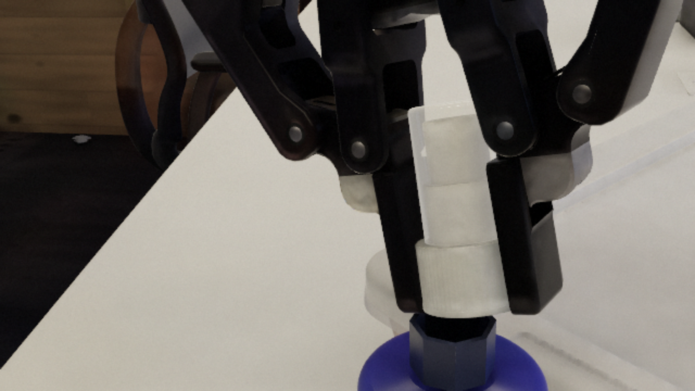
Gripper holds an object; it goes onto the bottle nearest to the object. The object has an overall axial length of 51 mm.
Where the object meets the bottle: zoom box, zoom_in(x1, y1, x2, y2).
zoom_in(345, 41, 695, 391)
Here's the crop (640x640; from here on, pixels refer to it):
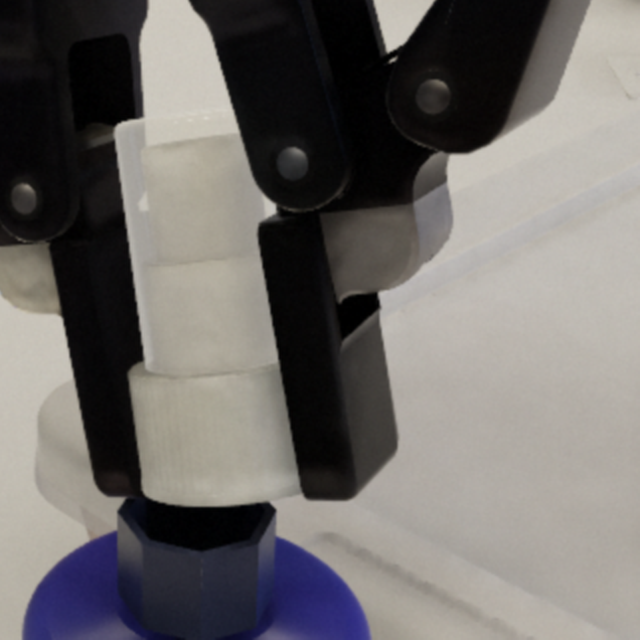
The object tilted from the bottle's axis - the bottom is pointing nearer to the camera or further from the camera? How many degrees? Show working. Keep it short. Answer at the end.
If it were straight, the object would be seen about 57° from end-on
It's seen about 76° from end-on
Its upper end leans 76 - 57 = 19° further from the camera, so its bottom points nearer to the camera
=> nearer, 19 degrees
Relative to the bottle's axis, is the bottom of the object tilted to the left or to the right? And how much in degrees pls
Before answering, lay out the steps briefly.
Bottom at (242, 478)
50 mm back along its center line: (194, 119)
If it were straight, that would be at (251, 139)
The difference has a component of 57.8 px to the left
At about 7.78 px/mm, that's 57.8 / 7.78 = 7.4 mm
Its upper end leans asin(7.4 / 50) = 9° that way, so its bottom points to the right
=> right, 9 degrees
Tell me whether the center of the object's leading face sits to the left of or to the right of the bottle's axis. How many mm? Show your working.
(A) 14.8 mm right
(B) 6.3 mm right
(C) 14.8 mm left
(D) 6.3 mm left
Bottom at (242, 478), bottle at (196, 510)
Gap along the axis ≈ 5.4 mm
Pushed straight on, it lands at (241, 511)
Its miss has a component of 45.1 px to the right
Scale that way ≈ 7.2 px/mm
Offset = 45.1 / 7.2 = 6.3 mm
=> B
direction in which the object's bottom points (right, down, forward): [0.15, 0.98, 0.10]
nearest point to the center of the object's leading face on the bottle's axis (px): (196, 477)
